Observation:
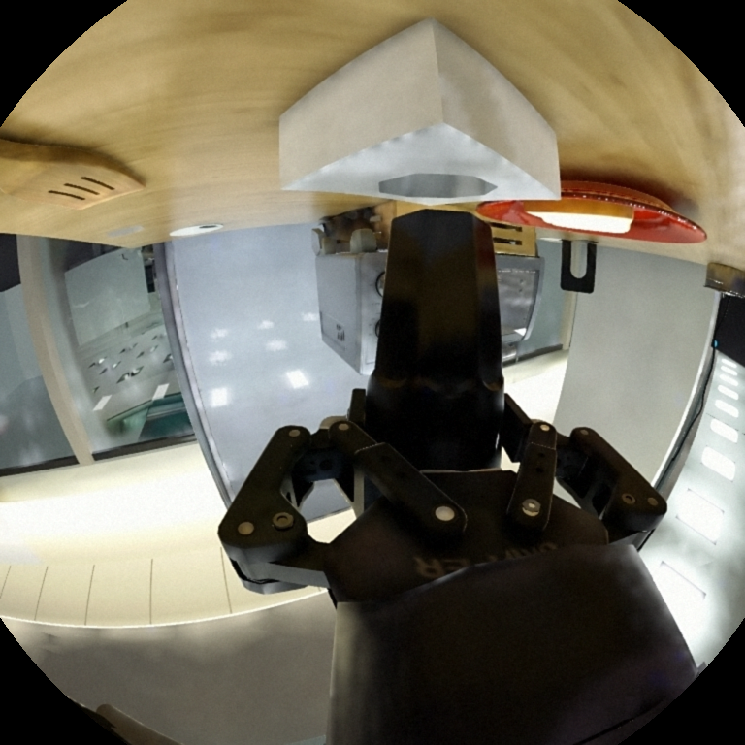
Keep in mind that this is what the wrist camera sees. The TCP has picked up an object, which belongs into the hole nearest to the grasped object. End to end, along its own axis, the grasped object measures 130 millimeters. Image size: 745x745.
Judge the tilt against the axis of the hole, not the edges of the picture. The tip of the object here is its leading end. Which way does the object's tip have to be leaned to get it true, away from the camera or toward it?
Toward
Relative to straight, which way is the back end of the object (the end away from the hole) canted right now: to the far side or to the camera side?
Camera side
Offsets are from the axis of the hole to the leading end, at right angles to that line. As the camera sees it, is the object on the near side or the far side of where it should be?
the far side
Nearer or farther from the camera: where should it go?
nearer
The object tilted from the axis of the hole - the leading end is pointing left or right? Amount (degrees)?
0°
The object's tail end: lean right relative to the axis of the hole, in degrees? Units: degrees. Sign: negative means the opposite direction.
0
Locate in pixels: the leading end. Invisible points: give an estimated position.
(439, 227)
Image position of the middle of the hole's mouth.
(435, 187)
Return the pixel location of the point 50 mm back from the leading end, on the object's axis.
(438, 321)
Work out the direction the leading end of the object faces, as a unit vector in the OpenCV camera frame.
[0.03, -0.99, -0.12]
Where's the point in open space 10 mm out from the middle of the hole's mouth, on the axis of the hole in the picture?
(436, 206)
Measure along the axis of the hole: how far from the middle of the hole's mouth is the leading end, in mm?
19.6 mm
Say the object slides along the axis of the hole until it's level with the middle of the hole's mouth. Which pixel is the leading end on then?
(438, 191)
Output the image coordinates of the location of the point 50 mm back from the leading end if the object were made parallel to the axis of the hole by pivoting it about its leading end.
(439, 319)
